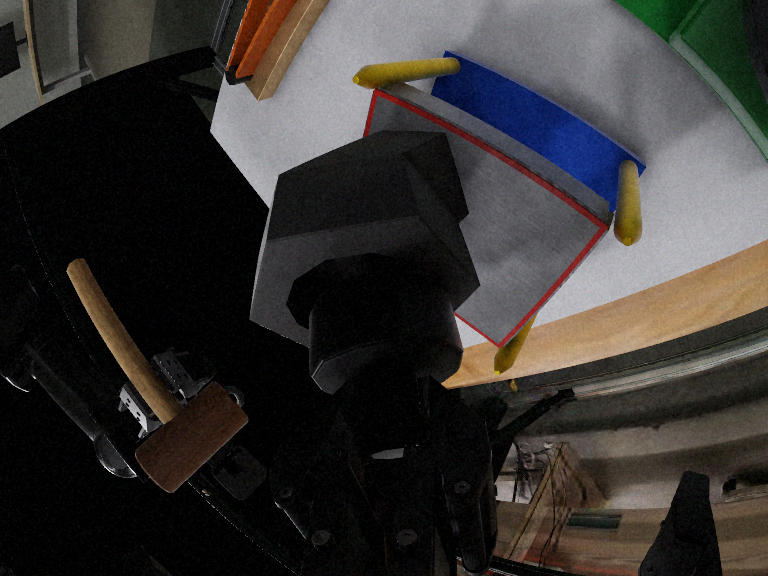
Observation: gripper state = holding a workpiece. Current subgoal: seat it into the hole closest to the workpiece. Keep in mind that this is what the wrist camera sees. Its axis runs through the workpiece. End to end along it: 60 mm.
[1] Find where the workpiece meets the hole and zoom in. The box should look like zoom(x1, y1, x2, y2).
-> zoom(200, 100, 570, 470)
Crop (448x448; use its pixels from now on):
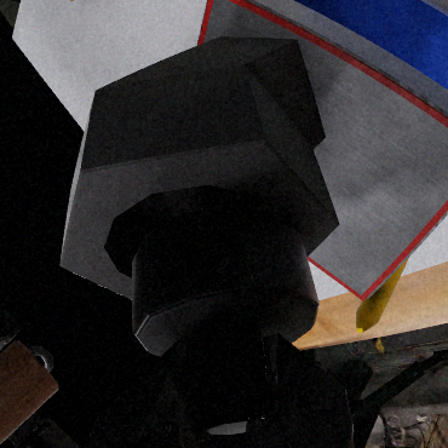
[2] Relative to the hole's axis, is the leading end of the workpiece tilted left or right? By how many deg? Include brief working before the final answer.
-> Leading end at x=217, y=256
50 mm back along its center line: x=237, y=395
If it were straight, that would be at x=235, y=396
The difference has a component of 1.8 px right
At about 3.37 px/mm, that's 1.8 / 3.37 = 0.5 mm
Its tail end leans asin(0.5 / 50) = 1° that way, so its leading end points left
So: 1 deg left
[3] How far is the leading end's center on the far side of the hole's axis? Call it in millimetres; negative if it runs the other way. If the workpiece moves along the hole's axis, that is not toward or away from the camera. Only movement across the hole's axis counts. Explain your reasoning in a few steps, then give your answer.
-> Leading end at x=217, y=256, hole at x=196, y=247
Gap along the axis ≈ 2.2 mm
Pushed straight in, it lands at x=217, y=251
Its miss has a component of 5.9 px away from the camera
Scale that way ≈ 1.59 px/mm
Offset = 5.9 / 1.59 = 3.7 mm
So: 3.7
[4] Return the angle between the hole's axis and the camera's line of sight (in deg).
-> 56
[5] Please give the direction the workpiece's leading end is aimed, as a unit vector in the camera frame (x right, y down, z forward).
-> [-0.12, -0.79, 0.60]
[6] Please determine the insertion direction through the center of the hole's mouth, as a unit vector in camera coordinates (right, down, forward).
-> [-0.11, -0.79, 0.60]
